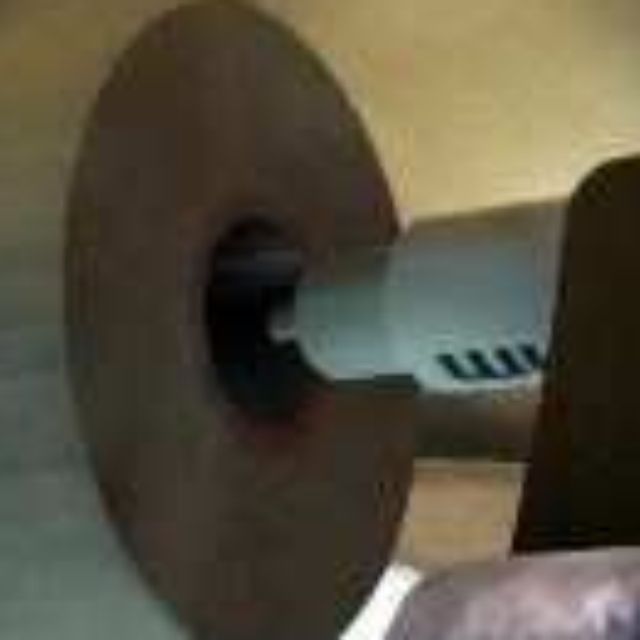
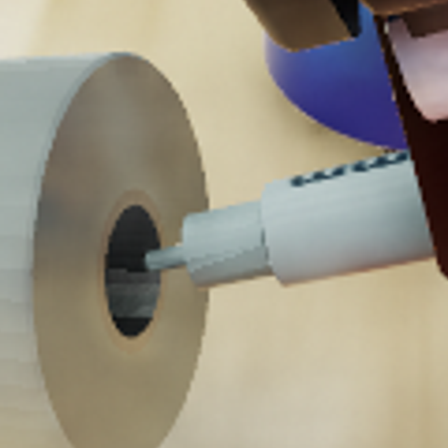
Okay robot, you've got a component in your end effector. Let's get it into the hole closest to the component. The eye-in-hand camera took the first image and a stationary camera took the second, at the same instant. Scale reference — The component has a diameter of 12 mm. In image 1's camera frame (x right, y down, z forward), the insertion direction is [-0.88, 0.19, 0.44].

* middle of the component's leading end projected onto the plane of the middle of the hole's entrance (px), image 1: (256, 326)
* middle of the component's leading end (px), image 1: (270, 324)
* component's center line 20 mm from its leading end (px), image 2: (306, 229)
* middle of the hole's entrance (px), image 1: (263, 321)
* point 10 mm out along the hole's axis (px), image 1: (381, 305)
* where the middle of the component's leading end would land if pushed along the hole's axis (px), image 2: (135, 263)
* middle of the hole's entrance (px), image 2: (134, 272)
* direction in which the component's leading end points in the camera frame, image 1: [-0.75, 0.20, 0.63]
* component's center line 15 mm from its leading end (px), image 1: (424, 305)
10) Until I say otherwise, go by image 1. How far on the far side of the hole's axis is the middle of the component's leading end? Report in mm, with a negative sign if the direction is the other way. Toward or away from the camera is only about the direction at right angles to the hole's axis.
-1.0
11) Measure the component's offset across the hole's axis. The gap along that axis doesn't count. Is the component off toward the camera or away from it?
toward
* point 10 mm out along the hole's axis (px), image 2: (211, 275)
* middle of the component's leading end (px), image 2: (144, 263)
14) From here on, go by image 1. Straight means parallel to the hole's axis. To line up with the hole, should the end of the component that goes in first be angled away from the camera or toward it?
toward
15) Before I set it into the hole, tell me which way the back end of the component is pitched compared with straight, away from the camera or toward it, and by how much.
Toward the camera by 13°
